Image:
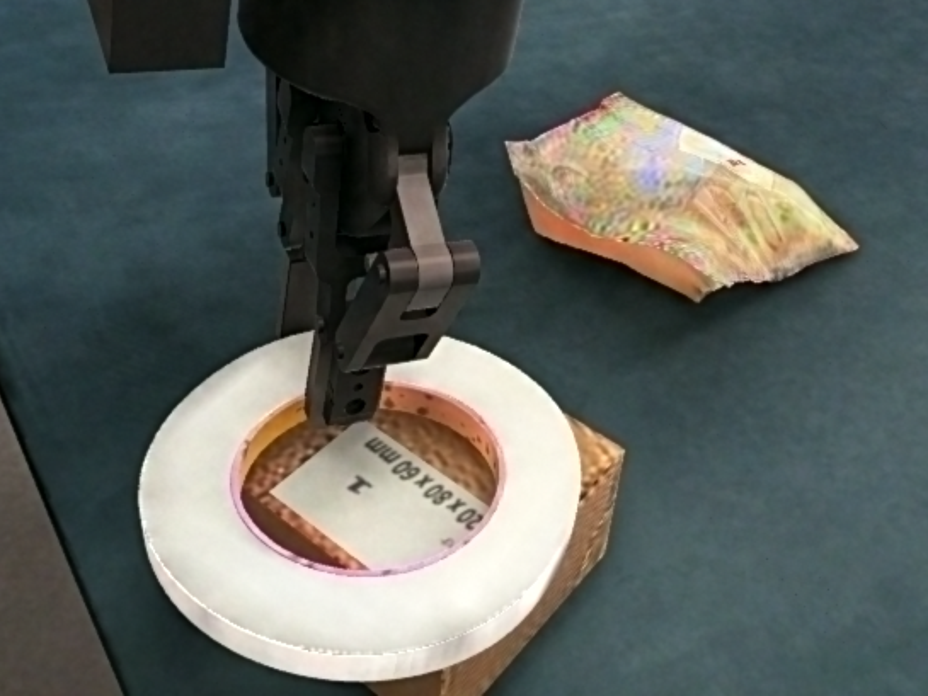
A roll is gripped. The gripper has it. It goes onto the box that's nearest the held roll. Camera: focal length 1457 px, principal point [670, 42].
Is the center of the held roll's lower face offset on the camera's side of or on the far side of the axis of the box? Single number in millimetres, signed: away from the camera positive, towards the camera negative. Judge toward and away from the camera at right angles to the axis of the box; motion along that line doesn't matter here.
-26.3

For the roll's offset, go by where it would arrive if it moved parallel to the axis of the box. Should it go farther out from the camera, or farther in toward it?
Farther out from the camera, 26.3 mm.

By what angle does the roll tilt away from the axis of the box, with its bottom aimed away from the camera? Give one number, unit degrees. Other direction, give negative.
-4

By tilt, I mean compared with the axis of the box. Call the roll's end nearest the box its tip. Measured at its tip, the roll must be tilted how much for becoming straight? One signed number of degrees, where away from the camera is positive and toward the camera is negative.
+4°

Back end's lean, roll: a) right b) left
a

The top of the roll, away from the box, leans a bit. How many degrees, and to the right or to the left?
7° to the right

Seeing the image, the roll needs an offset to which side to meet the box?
The right

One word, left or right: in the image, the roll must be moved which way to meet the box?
right
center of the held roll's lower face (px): [371, 494]
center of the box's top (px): [402, 446]
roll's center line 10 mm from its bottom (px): [374, 470]
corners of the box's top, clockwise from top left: [171, 442], [368, 288], [627, 449], [445, 645]
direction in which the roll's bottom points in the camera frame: [-0.19, 0.85, 0.49]
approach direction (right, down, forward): [-0.08, 0.81, 0.58]
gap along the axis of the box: 11.8 mm
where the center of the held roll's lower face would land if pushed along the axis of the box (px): [372, 519]
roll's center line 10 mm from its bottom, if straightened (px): [370, 473]
